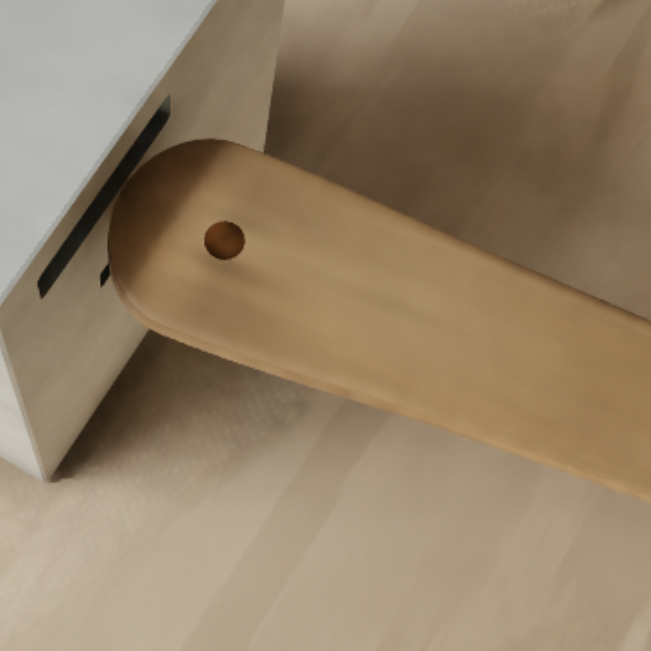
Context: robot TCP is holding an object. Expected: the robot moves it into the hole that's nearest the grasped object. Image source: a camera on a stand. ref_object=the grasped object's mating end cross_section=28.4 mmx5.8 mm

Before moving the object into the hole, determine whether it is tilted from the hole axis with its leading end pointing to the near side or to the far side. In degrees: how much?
near side, 5°
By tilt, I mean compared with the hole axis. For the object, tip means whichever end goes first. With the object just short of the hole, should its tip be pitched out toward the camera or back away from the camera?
Back away from the camera
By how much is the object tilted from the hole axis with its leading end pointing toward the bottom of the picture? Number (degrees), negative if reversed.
9
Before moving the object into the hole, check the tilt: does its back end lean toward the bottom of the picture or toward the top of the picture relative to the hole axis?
up
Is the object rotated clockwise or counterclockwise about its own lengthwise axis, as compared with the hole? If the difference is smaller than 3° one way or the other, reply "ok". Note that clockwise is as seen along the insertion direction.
ok
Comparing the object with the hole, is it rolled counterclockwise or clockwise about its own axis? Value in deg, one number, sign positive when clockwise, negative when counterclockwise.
-1
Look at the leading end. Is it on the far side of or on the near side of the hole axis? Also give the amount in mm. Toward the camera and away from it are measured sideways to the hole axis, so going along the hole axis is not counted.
far side, 5 mm
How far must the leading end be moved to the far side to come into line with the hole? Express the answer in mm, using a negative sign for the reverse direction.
-5
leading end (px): (117, 205)
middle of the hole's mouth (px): (106, 195)
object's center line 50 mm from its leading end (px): (453, 338)
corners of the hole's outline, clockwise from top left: (170, 90), (170, 117), (41, 301), (36, 280)
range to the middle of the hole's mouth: 24.0 cm
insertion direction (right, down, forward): [-0.86, -0.50, 0.03]
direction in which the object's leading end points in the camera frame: [-0.92, -0.37, -0.07]
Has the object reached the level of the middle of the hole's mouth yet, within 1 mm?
yes
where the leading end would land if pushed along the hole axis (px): (112, 202)
